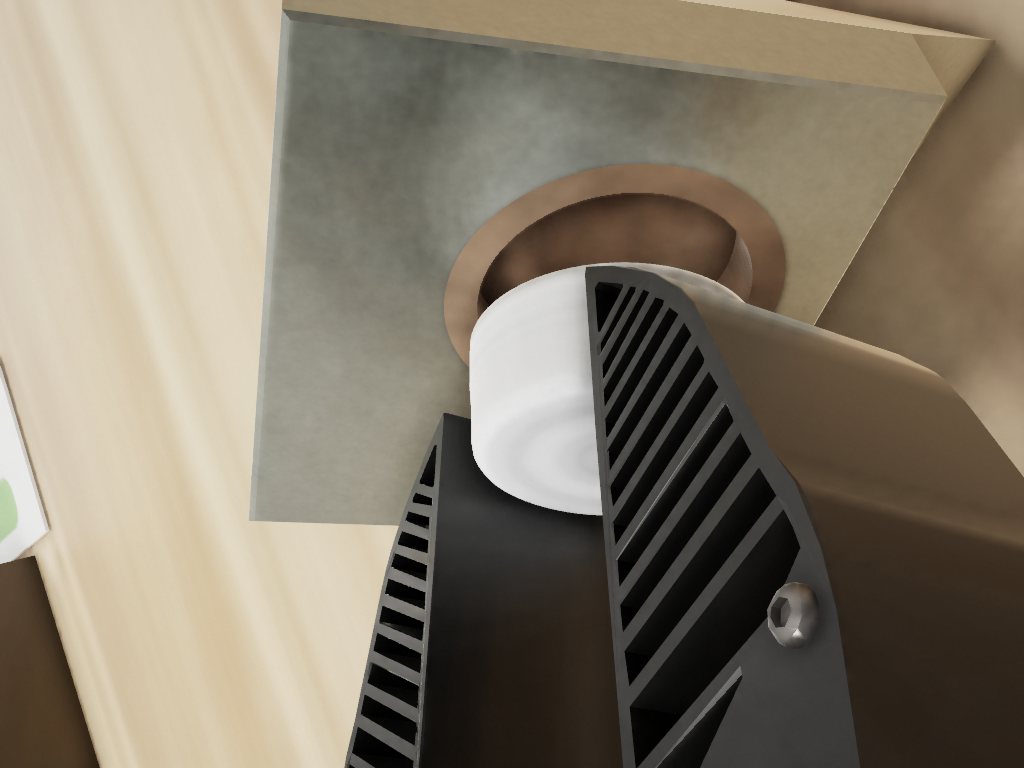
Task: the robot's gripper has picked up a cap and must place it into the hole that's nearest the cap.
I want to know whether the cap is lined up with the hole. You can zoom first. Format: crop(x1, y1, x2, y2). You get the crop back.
crop(350, 0, 960, 610)
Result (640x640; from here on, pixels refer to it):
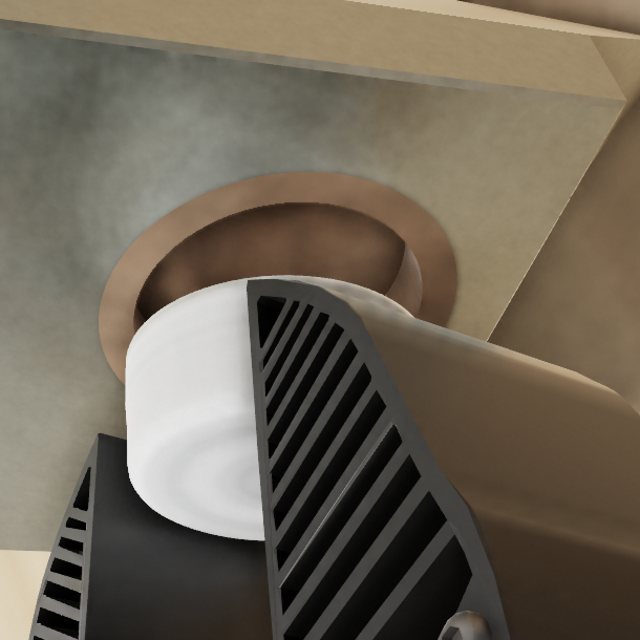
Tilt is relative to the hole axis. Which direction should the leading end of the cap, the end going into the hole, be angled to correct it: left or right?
left
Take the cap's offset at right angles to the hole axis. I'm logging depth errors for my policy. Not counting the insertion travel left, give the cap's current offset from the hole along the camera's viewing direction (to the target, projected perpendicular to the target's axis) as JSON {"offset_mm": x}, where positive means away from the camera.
{"offset_mm": -2.4}
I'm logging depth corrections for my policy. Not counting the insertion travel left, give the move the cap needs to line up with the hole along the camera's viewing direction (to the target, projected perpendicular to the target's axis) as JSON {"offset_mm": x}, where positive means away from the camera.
{"offset_mm": 2.4}
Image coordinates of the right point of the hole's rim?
[422, 283]
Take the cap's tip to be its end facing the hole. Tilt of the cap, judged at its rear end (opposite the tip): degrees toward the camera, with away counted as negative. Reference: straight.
-8°
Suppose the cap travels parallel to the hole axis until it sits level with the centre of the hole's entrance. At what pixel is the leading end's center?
[263, 302]
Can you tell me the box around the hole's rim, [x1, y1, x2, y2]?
[134, 202, 422, 409]
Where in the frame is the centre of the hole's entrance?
[278, 315]
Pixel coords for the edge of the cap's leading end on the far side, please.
[295, 438]
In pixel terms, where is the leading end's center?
[276, 365]
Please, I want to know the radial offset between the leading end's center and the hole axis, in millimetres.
2.8 mm
